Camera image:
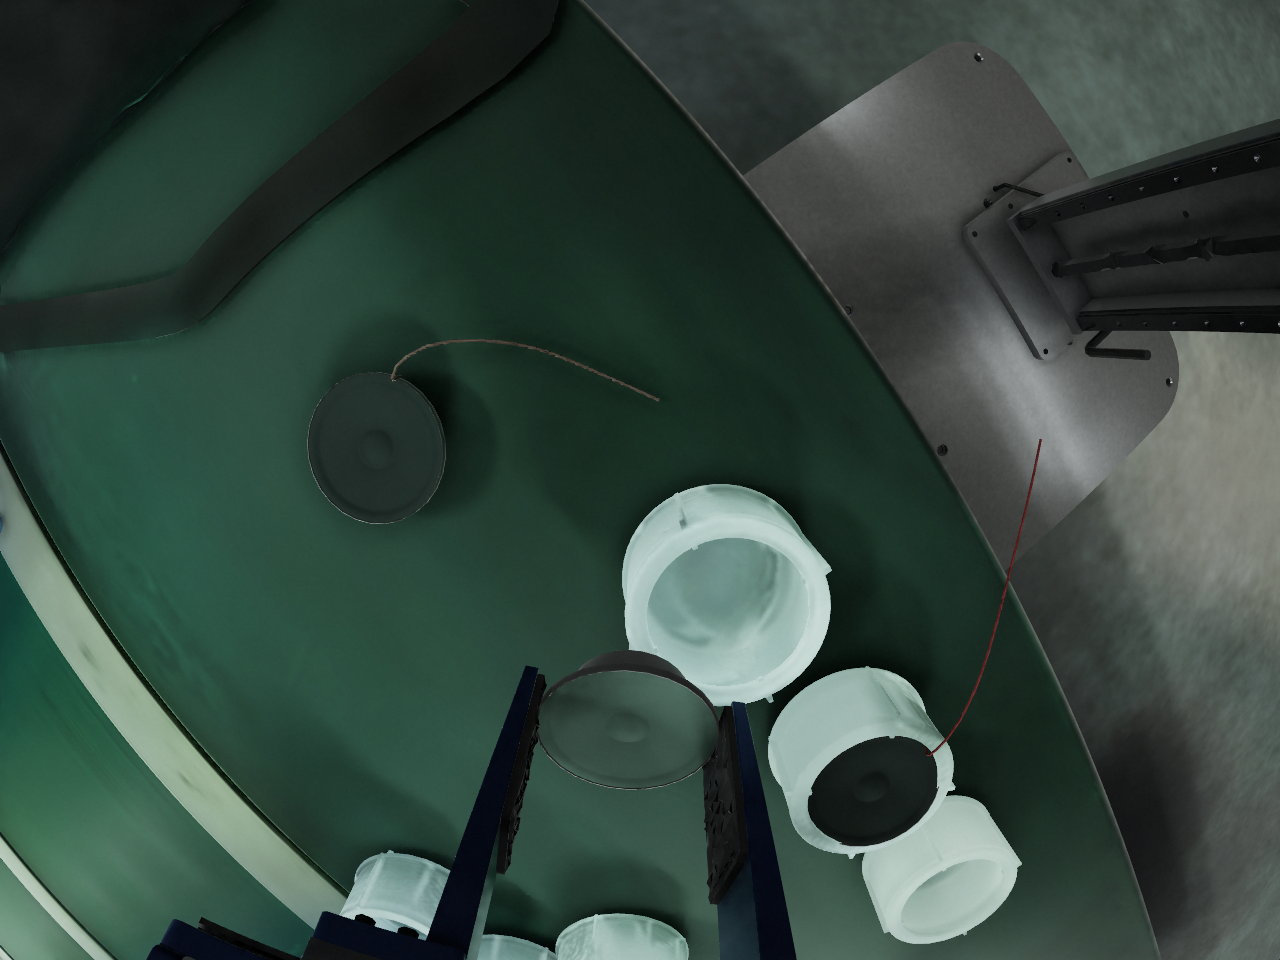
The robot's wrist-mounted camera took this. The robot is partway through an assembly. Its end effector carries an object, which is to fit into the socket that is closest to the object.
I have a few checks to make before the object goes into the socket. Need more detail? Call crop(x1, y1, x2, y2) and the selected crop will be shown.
crop(290, 350, 900, 960)
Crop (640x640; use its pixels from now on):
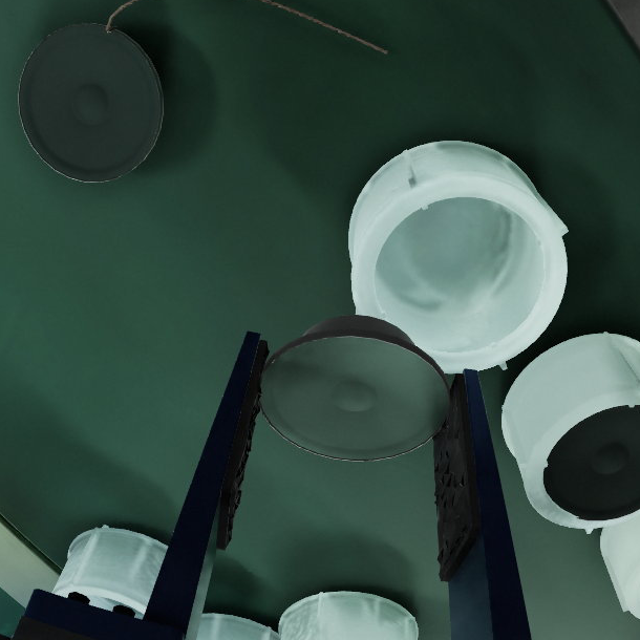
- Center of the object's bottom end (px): (357, 354)
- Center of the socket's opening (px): (461, 281)
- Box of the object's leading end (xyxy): [299, 311, 415, 392]
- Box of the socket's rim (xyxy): [374, 198, 546, 356]
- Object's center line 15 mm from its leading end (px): (354, 392)
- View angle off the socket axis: 24.4°
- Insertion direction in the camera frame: [0.01, -0.19, 0.98]
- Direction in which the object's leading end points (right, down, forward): [0.04, -0.44, 0.90]
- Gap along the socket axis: 6.0 mm
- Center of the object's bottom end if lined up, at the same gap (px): (464, 289)
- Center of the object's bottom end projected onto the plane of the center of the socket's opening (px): (357, 344)
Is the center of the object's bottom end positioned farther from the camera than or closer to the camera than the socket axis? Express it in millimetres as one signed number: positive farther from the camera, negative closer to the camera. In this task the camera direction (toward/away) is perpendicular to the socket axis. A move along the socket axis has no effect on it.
17.1
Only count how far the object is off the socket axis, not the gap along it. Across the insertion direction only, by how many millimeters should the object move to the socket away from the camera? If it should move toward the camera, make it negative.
-17.1 mm
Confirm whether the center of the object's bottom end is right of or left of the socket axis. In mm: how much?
Left, 31.7 mm
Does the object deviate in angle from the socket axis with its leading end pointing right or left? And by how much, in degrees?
Right, 3.5°
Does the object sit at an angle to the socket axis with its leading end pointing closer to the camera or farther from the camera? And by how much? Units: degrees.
Closer, 14.6°
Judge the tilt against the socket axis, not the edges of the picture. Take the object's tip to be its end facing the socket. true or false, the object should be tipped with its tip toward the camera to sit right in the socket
false
